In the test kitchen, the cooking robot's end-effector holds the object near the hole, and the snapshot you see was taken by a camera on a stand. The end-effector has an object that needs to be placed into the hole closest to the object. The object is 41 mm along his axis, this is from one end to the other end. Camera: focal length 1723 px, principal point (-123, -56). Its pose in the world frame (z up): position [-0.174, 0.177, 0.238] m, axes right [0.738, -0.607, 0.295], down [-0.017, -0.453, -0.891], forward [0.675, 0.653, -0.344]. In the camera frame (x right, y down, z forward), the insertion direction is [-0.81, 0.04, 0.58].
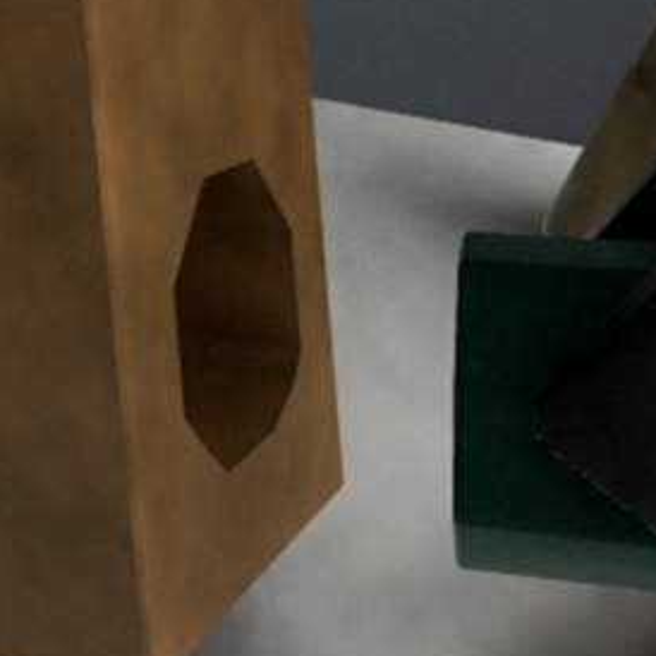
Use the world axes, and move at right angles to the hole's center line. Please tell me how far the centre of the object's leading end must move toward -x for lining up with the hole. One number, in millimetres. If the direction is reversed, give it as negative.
-2

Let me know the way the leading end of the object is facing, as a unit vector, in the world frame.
[-0.44, 0.80, -0.40]

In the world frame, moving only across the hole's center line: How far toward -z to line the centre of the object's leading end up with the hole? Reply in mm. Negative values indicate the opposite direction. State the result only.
-6

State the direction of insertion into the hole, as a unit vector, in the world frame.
[-0.21, 0.86, -0.47]

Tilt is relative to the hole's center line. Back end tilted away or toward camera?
away

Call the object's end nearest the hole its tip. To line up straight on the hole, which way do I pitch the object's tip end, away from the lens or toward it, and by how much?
Away from the lens, 14°
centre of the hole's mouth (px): (243, 310)
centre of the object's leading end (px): (455, 392)
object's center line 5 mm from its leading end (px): (497, 396)
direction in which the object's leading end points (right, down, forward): [-0.93, 0.00, 0.36]
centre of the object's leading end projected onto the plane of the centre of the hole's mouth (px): (238, 368)
